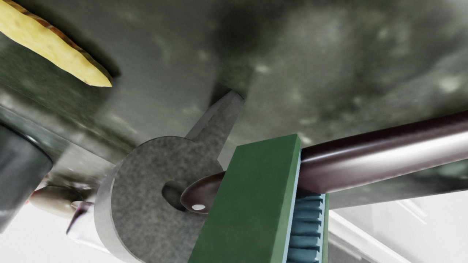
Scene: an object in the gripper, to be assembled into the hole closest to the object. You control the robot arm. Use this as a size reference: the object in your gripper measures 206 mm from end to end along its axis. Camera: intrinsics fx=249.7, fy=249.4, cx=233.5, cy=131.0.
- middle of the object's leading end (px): [185, 202]
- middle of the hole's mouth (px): [179, 196]
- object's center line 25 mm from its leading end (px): [230, 191]
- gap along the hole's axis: 5 mm
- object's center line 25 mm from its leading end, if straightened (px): [215, 194]
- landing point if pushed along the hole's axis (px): [180, 204]
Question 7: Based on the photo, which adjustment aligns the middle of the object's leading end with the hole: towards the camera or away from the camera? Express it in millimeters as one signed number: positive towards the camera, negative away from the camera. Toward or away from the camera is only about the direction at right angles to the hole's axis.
-1
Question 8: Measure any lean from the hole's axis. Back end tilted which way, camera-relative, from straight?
Away from the camera.
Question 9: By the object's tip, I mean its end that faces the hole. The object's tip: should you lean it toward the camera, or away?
away
